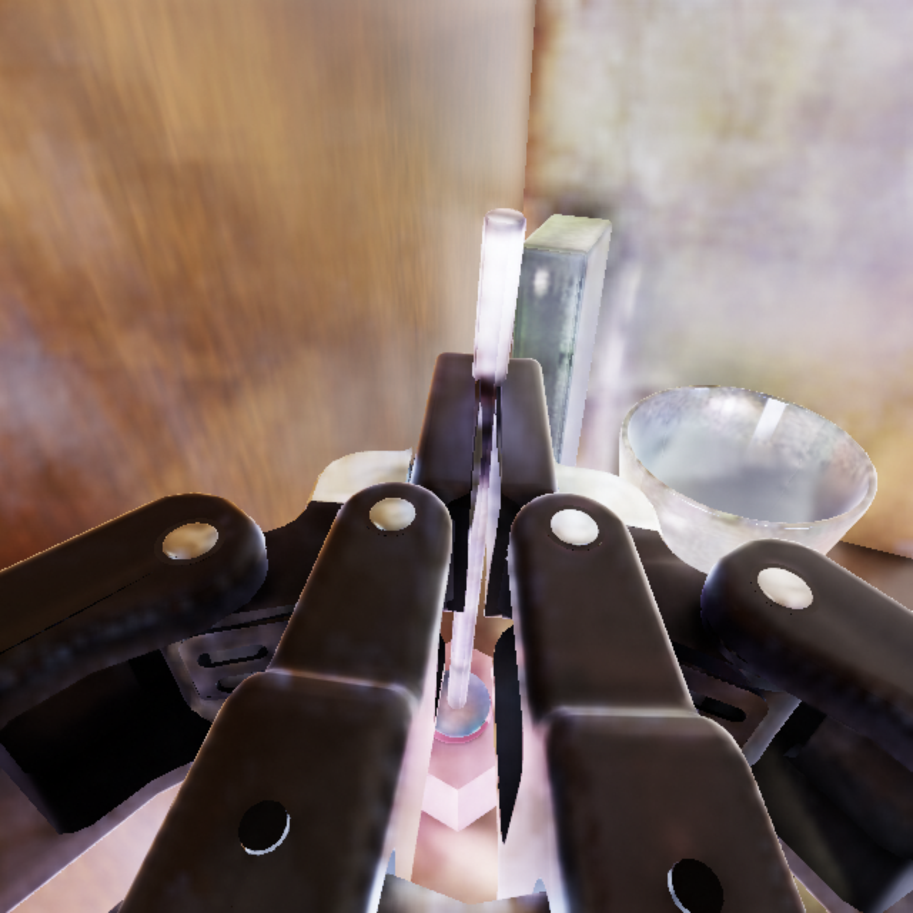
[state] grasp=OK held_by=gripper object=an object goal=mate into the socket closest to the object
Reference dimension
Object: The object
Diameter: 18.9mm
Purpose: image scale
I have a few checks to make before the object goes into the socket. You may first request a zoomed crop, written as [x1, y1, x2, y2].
[280, 440, 610, 770]
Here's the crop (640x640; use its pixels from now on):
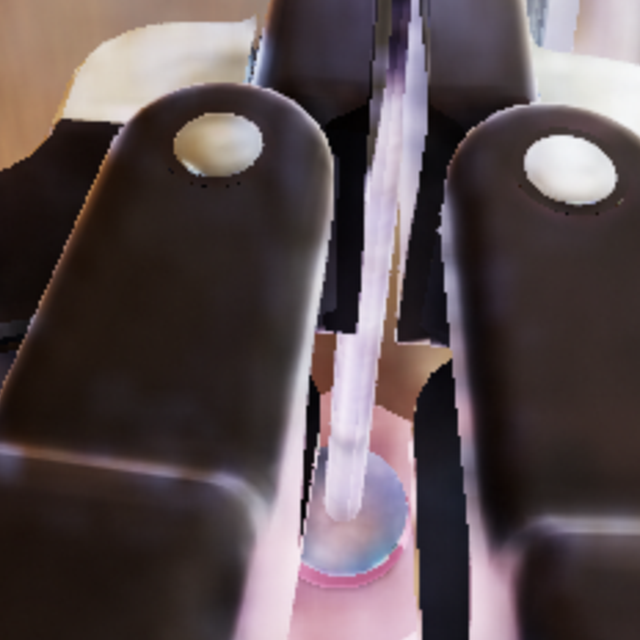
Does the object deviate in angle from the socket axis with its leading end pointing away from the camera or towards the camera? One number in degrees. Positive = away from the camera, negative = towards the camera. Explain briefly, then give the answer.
Leading end at (341, 510)
50 mm back along its center line: (360, 320)
If it were straight, that would be at (338, 288)
The difference has a component of 31.2 px towards the camera
At about 6.87 px/mm, that's 31.2 / 6.87 = 4.5 mm
Its top leans asin(4.5 / 50) = 5° that way, so its leading end points away from the camera
Answer: 5
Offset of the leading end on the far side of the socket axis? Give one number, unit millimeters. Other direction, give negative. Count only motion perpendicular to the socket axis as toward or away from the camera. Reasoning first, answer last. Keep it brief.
Leading end at (341, 510), socket at (340, 517)
Gap along the axis ≈ 2.1 mm
Pushed straight in, it lands at (342, 518)
Its miss has a component of 0.9 px towards the camera
Scale that way ≈ 6.49 px/mm
Offset = 0.9 / 6.49 = 0.1 mm
Answer: -0.1
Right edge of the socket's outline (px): (411, 516)
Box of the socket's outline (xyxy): [269, 453, 410, 587]
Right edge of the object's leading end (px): (406, 510)
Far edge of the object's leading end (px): (341, 448)
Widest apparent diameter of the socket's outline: 142 px
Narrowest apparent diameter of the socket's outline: 135 px
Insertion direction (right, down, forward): [0.01, 0.79, 0.61]
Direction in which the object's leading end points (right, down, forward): [-0.04, 0.73, 0.68]
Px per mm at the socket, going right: 6.8
